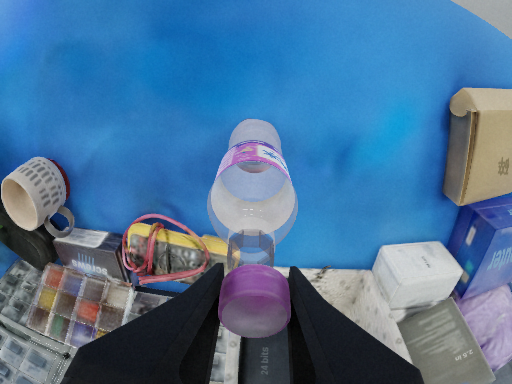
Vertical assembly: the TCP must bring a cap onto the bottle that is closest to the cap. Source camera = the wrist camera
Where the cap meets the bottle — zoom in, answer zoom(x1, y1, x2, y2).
zoom(190, 230, 310, 350)
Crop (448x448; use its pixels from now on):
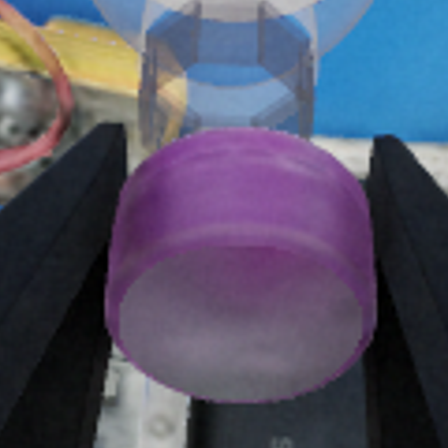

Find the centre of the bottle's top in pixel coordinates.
(225, 124)

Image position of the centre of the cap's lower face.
(242, 224)

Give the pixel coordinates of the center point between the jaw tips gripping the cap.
(248, 168)

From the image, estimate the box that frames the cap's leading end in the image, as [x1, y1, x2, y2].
[117, 124, 369, 307]

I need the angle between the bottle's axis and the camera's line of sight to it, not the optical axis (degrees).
43

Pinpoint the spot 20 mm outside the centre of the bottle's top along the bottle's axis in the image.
(222, 237)

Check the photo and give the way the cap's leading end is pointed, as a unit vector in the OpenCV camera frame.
[0.01, -0.36, 0.93]

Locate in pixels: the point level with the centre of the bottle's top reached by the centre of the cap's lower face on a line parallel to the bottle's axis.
(243, 126)

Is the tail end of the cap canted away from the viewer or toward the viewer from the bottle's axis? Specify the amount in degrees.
6 deg toward

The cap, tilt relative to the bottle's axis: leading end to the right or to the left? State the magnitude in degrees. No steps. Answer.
1 deg right

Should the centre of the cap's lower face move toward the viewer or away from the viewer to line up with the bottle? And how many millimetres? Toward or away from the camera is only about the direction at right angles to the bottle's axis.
0.3 mm toward

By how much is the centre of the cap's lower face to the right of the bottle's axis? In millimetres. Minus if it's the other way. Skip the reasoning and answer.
2.4

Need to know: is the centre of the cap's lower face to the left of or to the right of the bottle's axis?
Right
